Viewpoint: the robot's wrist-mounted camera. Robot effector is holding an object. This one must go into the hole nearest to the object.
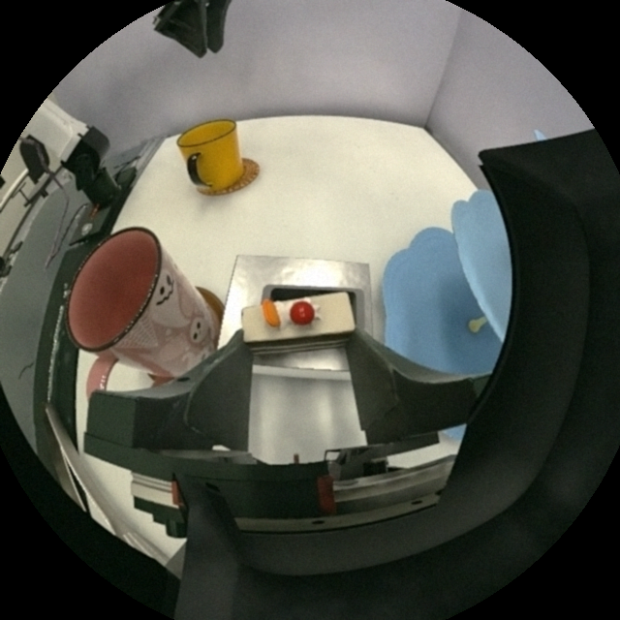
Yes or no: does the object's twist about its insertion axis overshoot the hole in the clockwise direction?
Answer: No
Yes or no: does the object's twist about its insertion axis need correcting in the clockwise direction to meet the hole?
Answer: Yes
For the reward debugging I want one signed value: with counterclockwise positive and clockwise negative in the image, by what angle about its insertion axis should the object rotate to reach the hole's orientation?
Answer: -12°
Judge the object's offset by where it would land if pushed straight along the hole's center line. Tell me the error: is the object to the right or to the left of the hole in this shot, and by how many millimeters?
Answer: To the left, 11 millimeters
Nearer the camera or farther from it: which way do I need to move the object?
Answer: Farther from it.
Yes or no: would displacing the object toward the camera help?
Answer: No
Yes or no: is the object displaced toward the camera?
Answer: Yes
